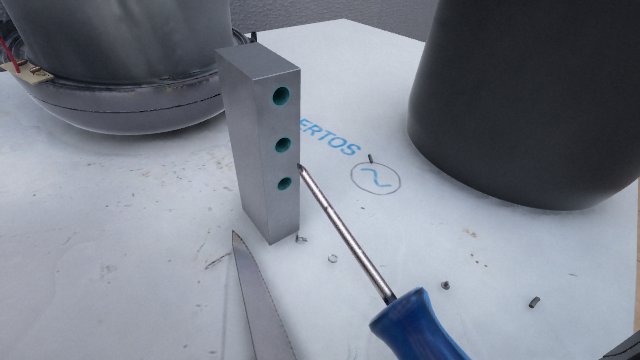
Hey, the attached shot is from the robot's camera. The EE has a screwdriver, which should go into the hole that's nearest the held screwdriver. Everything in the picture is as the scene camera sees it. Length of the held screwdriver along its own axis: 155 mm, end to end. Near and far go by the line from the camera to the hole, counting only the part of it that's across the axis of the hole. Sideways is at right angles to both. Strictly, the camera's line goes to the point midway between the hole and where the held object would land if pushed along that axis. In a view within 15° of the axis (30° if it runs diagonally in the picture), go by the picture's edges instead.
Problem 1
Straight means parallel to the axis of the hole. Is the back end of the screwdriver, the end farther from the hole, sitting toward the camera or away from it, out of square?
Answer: Away from it
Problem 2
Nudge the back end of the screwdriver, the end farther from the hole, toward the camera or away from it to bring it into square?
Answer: Toward the camera
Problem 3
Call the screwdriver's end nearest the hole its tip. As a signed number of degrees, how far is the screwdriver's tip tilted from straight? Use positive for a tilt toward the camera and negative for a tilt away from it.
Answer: +8°
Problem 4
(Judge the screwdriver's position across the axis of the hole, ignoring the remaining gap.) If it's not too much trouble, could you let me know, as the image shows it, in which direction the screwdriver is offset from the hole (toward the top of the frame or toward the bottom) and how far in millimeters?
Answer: Toward the bottom of the frame, 2 mm
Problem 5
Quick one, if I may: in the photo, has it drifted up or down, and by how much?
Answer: Down, 2 mm
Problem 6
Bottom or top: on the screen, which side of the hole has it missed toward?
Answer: bottom
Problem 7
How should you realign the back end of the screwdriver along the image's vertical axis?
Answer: Tilt it up
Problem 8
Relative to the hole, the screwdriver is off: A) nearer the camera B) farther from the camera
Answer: B
